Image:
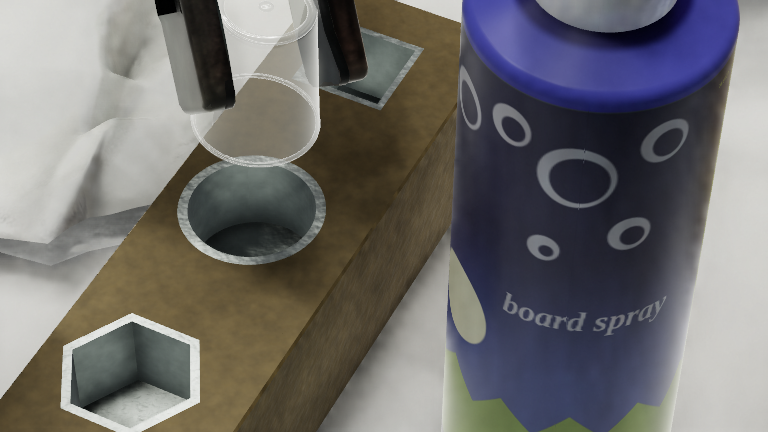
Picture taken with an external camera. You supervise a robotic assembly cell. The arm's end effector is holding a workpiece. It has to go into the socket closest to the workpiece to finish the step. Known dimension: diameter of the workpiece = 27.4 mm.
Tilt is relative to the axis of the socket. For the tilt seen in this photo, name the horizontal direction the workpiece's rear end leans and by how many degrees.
Right, 6°
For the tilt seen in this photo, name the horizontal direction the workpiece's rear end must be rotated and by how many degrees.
Left, 6°
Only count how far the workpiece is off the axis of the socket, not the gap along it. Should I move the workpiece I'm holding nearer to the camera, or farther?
I should move it farther.
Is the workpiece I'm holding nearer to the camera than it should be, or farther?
It's nearer than it should be.
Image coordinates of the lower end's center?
(255, 120)
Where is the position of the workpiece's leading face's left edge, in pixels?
(190, 119)
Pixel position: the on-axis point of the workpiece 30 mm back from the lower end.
(265, 16)
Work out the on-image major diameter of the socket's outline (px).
129 px
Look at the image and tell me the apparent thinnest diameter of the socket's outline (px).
94 px
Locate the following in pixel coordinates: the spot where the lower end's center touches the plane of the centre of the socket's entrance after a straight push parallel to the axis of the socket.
(259, 216)
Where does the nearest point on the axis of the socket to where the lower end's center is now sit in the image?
(247, 113)
